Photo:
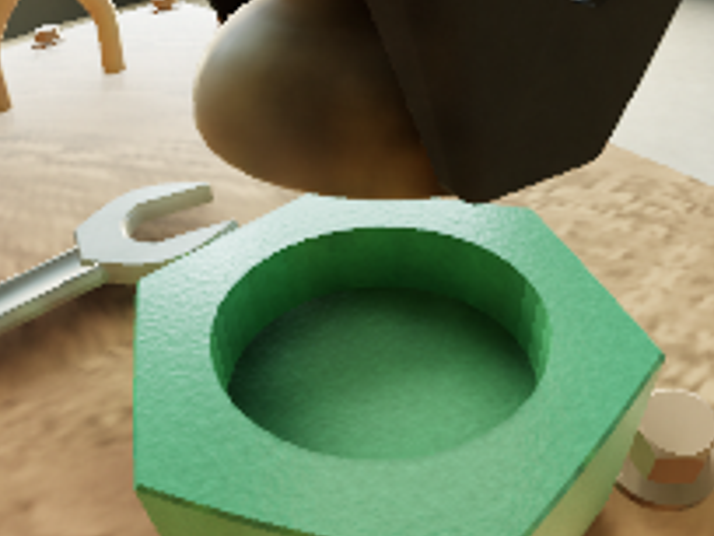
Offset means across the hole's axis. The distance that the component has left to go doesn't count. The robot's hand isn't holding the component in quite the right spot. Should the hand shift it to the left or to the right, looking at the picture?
It should shift it to the left.
